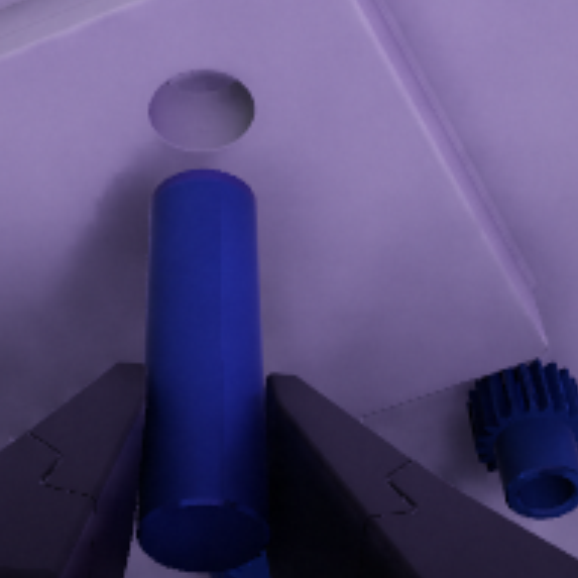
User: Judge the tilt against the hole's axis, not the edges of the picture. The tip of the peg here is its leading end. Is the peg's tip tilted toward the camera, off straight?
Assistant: Yes.

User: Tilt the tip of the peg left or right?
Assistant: Left

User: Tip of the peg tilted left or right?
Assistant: Right

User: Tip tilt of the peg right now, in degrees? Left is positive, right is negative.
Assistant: -2°

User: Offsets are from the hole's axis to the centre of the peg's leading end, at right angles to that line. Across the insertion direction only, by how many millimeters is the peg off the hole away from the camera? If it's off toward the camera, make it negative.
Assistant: +2.8 mm

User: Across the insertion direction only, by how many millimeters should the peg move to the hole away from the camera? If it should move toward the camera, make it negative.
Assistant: -2.8 mm

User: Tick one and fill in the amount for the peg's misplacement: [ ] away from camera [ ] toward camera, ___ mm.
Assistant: Away from camera, 2.8 mm
